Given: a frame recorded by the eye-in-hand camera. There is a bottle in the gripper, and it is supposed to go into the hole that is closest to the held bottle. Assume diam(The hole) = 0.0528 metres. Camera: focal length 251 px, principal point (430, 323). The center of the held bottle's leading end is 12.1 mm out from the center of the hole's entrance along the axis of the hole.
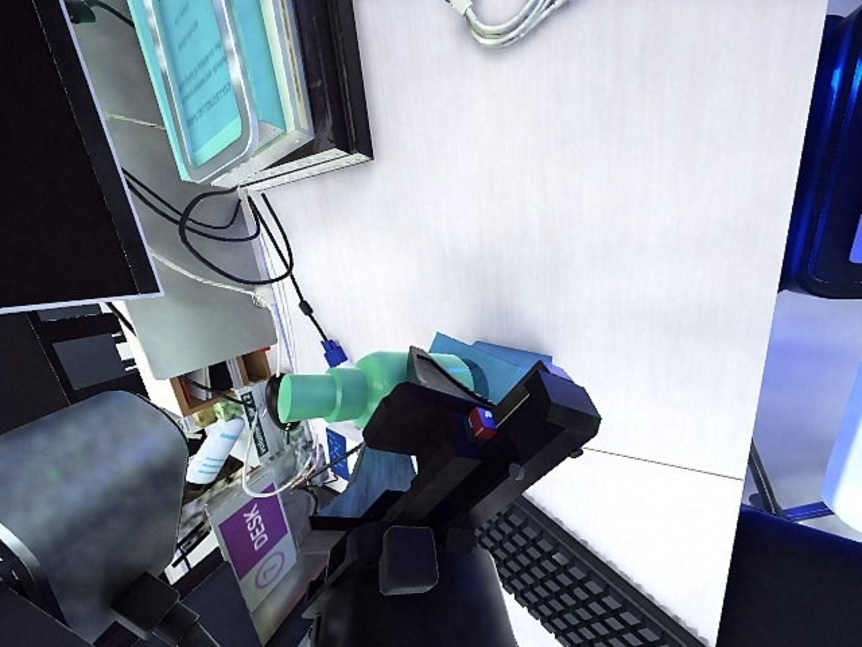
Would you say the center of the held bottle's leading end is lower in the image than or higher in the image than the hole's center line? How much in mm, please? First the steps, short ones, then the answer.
Leading end at (449, 385), hole at (458, 391)
Gap along the axis ≈ 12.1 mm
Pushed straight in, it lands at (459, 387)
Its miss has a component of 4.1 px toward the top of the picture
Scale that way ≈ 1.31 px/mm
Offset = 4.1 / 1.31 = 3.1 mm
=> higher, 3.1 mm
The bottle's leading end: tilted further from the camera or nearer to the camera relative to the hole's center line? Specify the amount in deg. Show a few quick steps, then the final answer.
Leading end at (449, 385)
50 mm back along its center line: (395, 389)
If it were straight, that would be at (400, 374)
The difference has a component of 2.6 px further from the camera
At about 1.04 px/mm, that's 2.6 / 1.04 = 2.5 mm
Its rear end leans asin(2.5 / 50) = 3° that way, so its leading end points nearer to the camera
=> nearer, 3°
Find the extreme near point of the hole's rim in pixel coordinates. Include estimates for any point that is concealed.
(488, 398)
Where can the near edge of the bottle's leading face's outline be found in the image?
(474, 391)
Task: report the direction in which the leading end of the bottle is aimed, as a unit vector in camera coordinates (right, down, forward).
[0.72, 0.12, 0.68]
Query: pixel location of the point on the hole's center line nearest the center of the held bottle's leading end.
(449, 390)
